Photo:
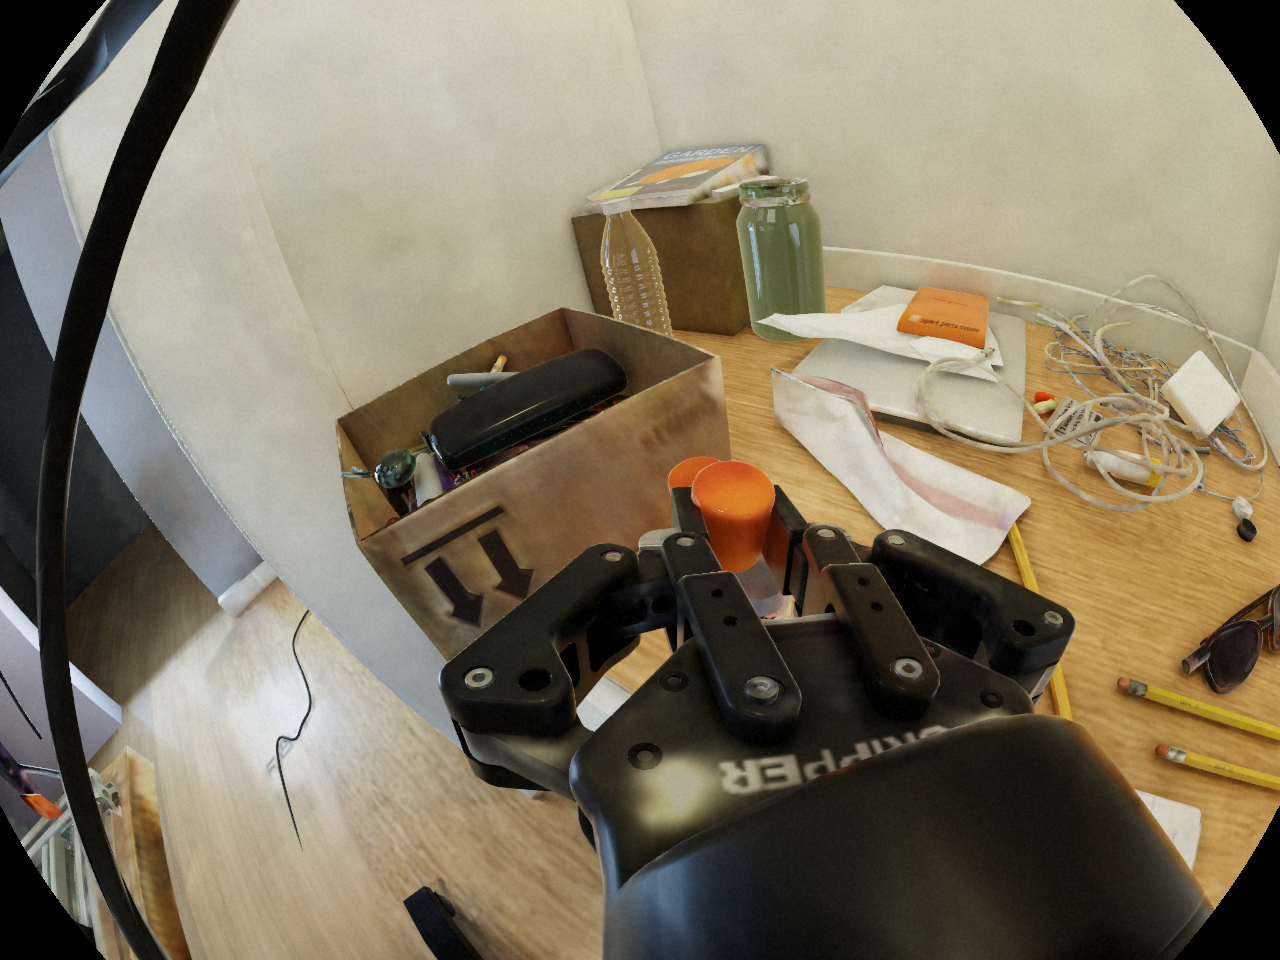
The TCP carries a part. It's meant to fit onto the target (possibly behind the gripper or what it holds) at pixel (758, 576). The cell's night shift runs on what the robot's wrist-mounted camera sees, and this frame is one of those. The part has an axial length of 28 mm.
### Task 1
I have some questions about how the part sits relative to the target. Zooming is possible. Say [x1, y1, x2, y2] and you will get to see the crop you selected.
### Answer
[650, 450, 840, 640]
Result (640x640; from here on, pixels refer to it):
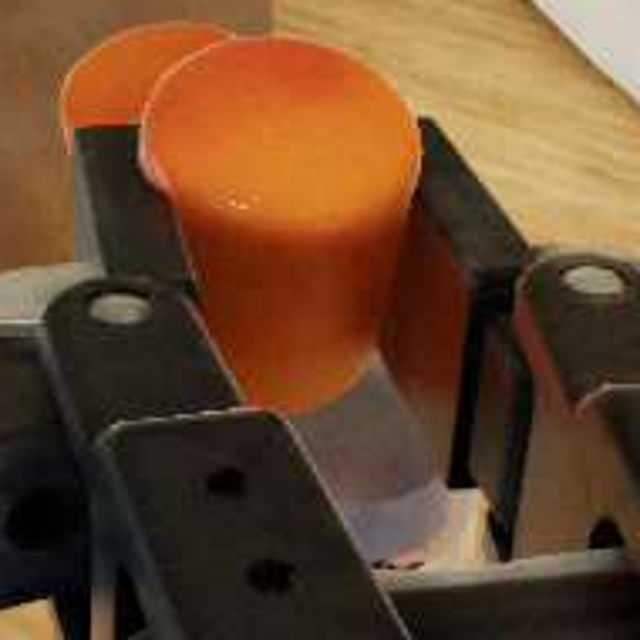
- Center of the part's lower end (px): (254, 315)
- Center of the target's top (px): (366, 425)
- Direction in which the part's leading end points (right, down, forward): [0.02, 0.73, 0.69]
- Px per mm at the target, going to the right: 9.1
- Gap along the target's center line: 17.2 mm
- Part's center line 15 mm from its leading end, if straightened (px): (240, 210)
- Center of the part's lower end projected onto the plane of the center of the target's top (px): (267, 420)

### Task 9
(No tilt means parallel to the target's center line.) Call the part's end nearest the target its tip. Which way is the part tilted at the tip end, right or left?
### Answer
Left

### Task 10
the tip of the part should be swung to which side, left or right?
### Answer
right

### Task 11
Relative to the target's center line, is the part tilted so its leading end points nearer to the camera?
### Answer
No

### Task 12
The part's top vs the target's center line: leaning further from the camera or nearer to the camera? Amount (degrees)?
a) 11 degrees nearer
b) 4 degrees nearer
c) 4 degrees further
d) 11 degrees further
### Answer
b

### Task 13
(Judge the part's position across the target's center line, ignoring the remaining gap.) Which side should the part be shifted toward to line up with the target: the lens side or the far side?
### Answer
the lens side

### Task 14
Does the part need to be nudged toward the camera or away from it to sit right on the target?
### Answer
Toward it
